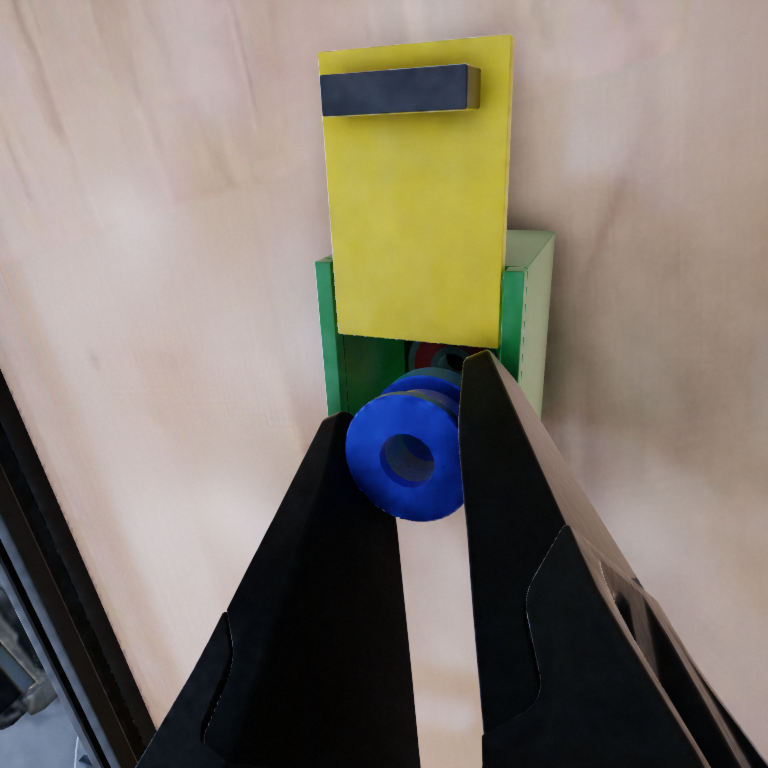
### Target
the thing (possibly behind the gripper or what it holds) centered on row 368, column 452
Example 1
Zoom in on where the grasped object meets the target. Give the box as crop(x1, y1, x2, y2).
crop(360, 310, 600, 550)
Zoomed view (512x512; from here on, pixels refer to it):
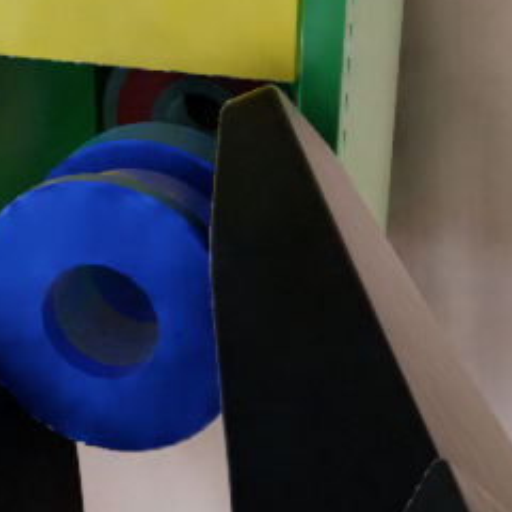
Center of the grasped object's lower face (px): (165, 245)
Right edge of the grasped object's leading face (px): (293, 271)
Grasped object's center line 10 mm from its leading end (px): (119, 298)
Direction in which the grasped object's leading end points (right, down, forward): [0.39, -0.31, 0.87]
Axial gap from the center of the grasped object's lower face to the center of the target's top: 23 mm
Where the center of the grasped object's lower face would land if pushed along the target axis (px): (237, 135)
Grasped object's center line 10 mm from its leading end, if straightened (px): (122, 309)

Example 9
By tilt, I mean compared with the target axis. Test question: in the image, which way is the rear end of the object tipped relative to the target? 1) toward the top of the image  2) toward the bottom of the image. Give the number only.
1

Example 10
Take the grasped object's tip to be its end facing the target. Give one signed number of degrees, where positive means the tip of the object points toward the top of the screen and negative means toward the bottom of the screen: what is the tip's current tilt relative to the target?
-5

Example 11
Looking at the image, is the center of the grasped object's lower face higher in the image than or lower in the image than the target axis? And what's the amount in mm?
Lower, 1 mm

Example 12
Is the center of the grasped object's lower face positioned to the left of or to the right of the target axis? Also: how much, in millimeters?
Right, 4 mm

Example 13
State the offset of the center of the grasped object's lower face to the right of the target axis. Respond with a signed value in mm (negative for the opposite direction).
4
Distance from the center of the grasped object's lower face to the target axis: 4 mm
